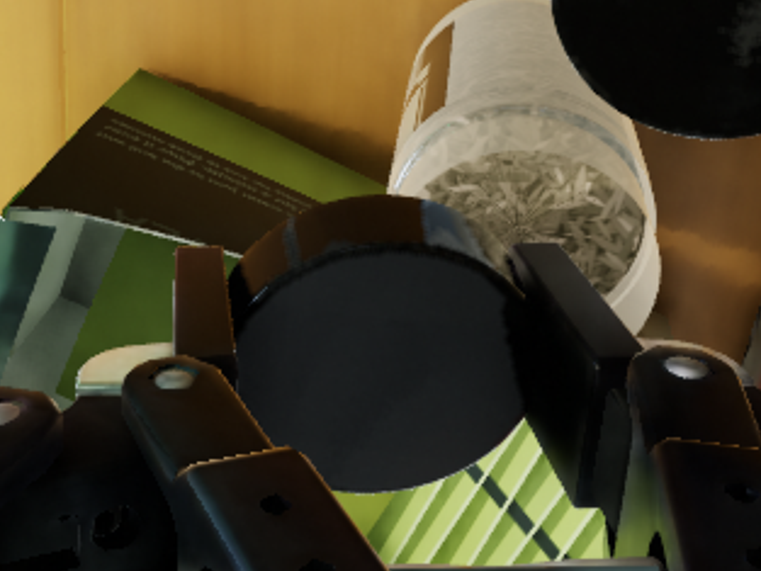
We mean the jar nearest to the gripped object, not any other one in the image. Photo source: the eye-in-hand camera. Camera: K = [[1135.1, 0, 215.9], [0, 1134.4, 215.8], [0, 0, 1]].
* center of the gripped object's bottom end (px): [368, 323]
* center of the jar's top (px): [517, 230]
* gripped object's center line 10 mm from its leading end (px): [378, 368]
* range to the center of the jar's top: 18.8 cm
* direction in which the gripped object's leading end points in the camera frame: [-0.02, -0.54, 0.84]
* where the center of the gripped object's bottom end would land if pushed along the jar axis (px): [382, 250]
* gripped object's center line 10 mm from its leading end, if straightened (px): [361, 360]
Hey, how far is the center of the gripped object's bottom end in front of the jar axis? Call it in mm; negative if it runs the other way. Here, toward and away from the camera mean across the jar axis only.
-5
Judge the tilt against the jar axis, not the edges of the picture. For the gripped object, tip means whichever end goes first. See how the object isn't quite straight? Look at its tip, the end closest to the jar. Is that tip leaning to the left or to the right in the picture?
Left
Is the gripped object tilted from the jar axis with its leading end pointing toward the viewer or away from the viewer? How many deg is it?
toward, 8 degrees
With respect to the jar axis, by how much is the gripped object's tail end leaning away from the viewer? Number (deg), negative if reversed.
8
